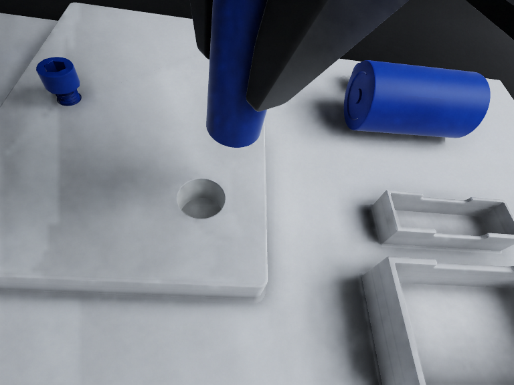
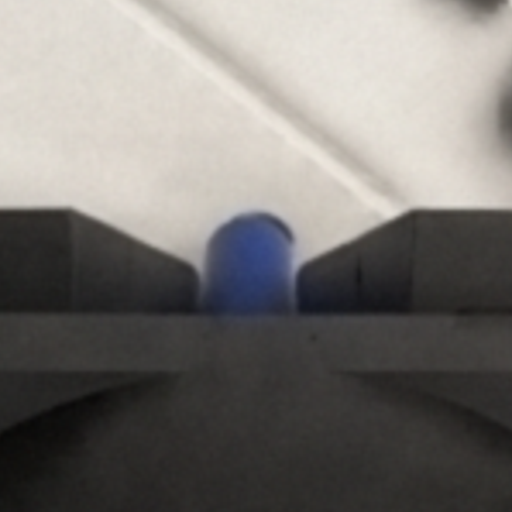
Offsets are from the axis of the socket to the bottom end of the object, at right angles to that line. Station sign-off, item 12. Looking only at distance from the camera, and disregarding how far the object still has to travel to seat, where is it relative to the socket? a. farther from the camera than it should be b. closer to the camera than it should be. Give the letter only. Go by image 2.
b

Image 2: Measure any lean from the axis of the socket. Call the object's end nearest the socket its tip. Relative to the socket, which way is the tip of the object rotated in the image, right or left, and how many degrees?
Left, 3 degrees

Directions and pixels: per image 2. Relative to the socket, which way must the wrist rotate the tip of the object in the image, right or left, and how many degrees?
Right, 3 degrees

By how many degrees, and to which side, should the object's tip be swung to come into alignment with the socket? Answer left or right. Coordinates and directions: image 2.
3 degrees, right
